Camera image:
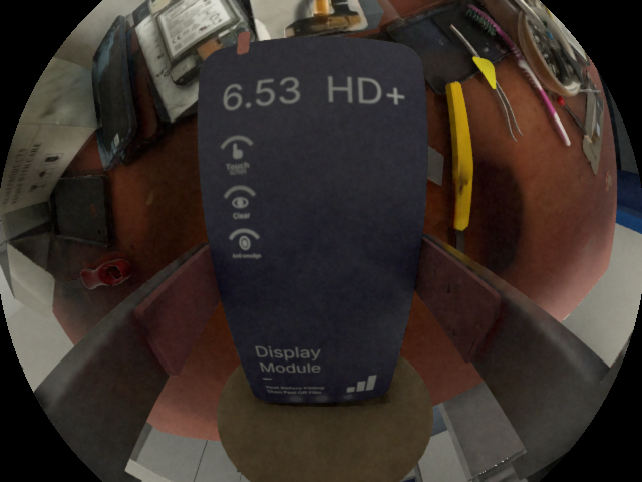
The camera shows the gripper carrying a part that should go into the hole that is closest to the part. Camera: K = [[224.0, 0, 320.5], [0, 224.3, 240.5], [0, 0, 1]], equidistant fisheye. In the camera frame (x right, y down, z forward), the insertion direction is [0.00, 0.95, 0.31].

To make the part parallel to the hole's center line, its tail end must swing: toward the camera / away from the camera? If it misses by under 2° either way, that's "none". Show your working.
If it were straight, the part would be seen about 32° from end-on
It's seen about 31° from end-on
Its tail end leans 32 - 31 = 1° toward the camera, so its leading end points away from the camera
Final answer: none

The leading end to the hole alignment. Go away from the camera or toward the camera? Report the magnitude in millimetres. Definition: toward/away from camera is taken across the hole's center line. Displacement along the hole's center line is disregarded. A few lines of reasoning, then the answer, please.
Leading end at [321, 397], hole at [325, 401]
Gap along the axis ≈ 2.2 mm
Pushed straight in, it lands at [321, 399]
Its miss has a component of 1.2 px away from the camera
Scale that way ≈ 1.38 px/mm
Offset = 1.2 / 1.38 = 0.9 mm
Final answer: Toward, 0.9 mm

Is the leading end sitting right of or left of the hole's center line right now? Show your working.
Leading end at [321, 397], hole at [325, 401]
Gap along the axis ≈ 2.2 mm
Pushed straight in, it lands at [321, 399]
Its miss has a component of 4.3 px left
Scale that way ≈ 1.76 px/mm
Offset = 4.3 / 1.76 = 2.4 mm
Final answer: Left
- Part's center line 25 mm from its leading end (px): [320, 373]
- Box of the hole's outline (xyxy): [259, 392, 389, 406]
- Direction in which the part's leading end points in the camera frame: [0.02, 0.95, 0.32]
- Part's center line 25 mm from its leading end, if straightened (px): [320, 372]
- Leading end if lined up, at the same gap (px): [325, 399]
